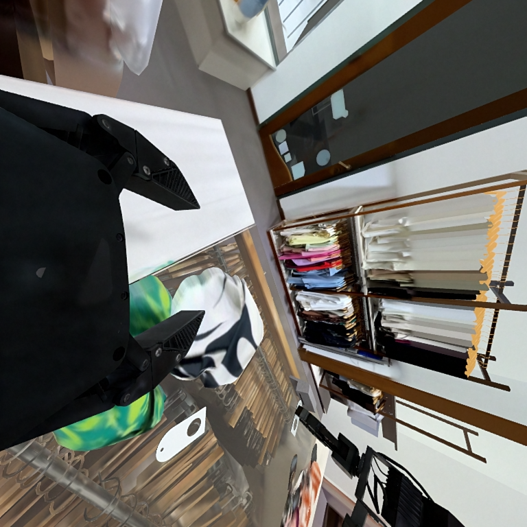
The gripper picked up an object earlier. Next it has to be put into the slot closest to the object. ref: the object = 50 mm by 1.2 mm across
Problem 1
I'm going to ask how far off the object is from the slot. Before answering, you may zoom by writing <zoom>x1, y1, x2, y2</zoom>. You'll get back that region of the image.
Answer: <zoom>240, 360, 340, 460</zoom>
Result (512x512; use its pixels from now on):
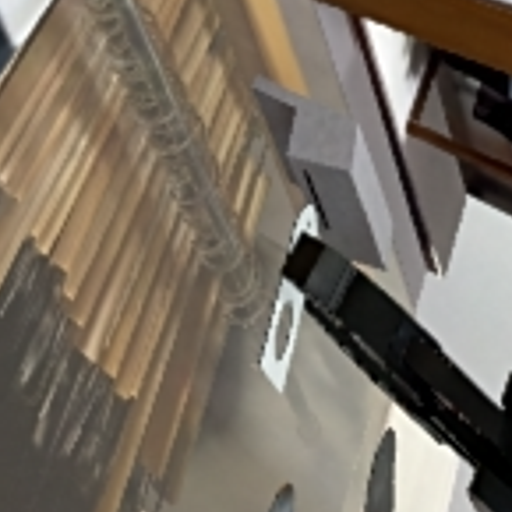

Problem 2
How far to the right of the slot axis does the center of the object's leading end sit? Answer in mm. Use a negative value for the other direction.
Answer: -2

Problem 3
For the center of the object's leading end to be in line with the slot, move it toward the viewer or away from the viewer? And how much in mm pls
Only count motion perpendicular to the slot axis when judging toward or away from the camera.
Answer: Can't tell exactly from this view: somewhere between 13 mm toward and 7 mm away. A closer look or another angle would help.

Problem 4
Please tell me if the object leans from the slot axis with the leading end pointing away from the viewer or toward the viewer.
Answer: Toward

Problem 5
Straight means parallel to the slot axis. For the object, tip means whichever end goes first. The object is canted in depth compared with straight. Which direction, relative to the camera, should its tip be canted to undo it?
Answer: Away from the camera
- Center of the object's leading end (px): (312, 207)
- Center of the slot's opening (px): (316, 200)
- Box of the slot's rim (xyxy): [305, 175, 328, 224]
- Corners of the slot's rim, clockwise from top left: (305, 175), (309, 176), (328, 224), (323, 223)
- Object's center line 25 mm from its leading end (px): (301, 252)
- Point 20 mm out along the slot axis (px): (310, 235)
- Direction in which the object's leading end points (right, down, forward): [0.44, -0.56, 0.70]
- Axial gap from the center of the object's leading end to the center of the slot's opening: 2 mm
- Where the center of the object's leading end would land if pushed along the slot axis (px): (313, 203)
